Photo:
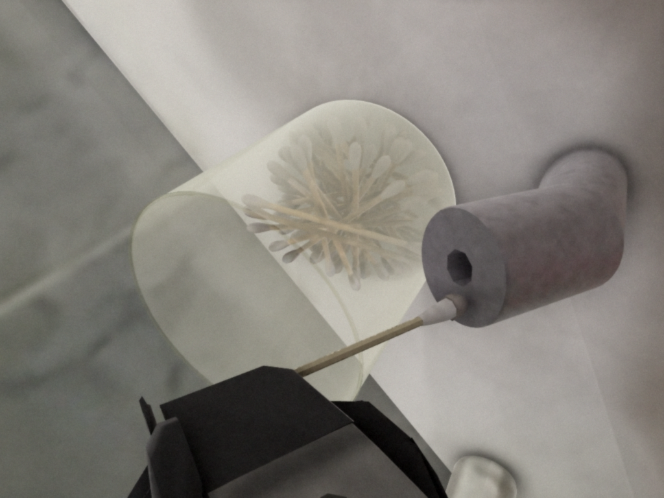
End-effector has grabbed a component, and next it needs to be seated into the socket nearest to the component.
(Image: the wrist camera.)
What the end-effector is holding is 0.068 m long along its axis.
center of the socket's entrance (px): (459, 267)
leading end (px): (464, 301)
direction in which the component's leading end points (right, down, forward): [0.85, -0.26, 0.45]
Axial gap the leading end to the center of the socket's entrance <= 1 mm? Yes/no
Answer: yes
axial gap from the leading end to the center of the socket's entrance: 0.9 mm
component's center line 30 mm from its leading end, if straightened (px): (347, 338)
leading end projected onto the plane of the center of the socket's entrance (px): (467, 300)
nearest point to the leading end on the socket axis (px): (456, 268)
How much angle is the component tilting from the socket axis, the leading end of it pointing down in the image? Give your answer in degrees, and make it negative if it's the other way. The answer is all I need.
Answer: -4.4
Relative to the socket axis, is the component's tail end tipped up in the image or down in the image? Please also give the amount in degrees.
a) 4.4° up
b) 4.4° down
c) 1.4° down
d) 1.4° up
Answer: b
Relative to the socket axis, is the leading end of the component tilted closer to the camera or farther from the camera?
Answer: farther
